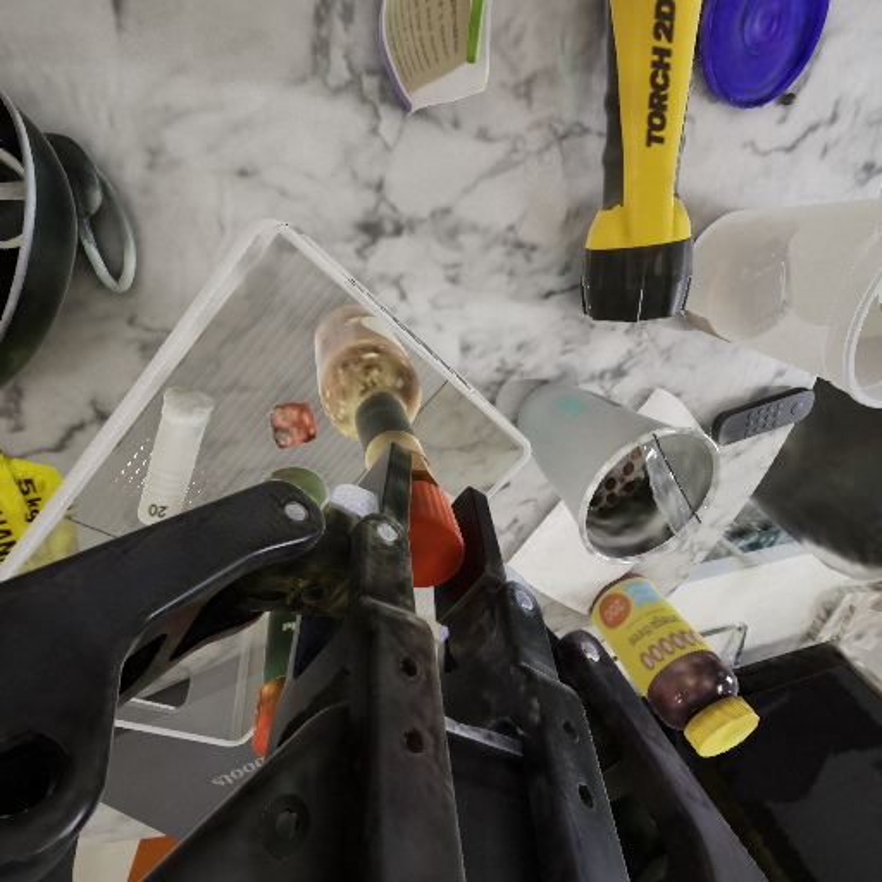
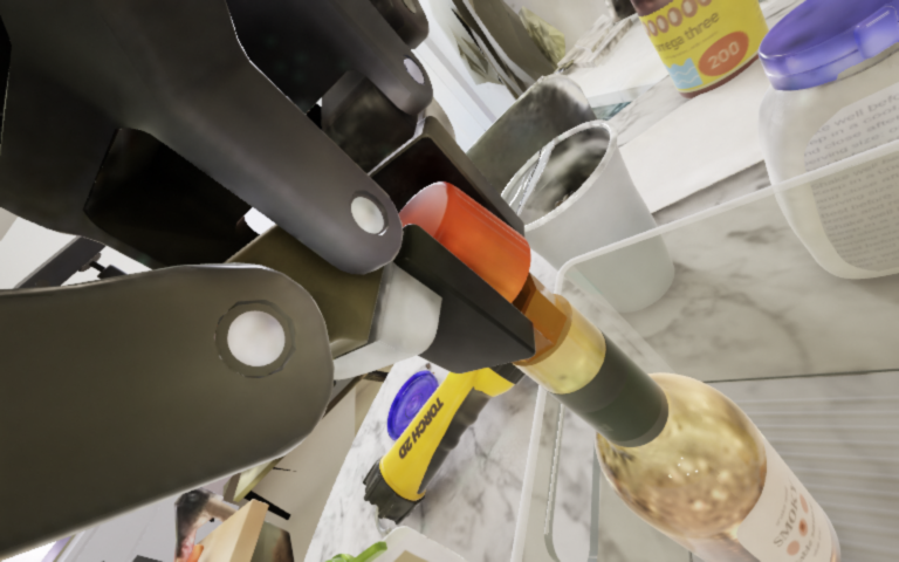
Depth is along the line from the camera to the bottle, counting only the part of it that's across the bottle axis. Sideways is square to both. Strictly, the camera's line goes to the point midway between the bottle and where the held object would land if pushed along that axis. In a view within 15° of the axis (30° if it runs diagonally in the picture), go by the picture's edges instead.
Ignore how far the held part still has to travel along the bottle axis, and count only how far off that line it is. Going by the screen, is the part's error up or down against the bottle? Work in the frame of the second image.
The error is up on the screen.
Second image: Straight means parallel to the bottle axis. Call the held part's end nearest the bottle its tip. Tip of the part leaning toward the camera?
No
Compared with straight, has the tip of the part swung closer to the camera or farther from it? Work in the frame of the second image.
farther
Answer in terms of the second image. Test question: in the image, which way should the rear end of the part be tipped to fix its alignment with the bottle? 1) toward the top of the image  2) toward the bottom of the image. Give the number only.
1
